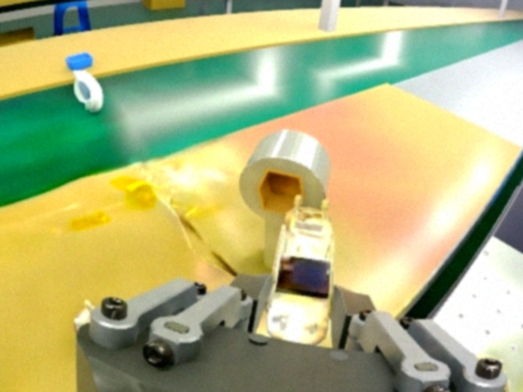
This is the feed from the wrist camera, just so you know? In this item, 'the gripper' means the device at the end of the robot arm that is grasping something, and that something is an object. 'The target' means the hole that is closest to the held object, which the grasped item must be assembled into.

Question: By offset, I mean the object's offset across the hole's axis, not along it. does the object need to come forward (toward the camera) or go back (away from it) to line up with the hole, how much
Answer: back, 11.1 mm

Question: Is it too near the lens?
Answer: Yes

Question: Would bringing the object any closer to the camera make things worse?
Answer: Yes

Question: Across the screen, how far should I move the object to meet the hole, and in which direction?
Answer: 20.7 mm to the left

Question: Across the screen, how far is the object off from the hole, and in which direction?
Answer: 20.7 mm to the right

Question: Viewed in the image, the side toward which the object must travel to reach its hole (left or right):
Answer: Left

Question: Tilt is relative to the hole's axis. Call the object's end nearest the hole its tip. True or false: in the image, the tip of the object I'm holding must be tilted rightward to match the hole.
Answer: True
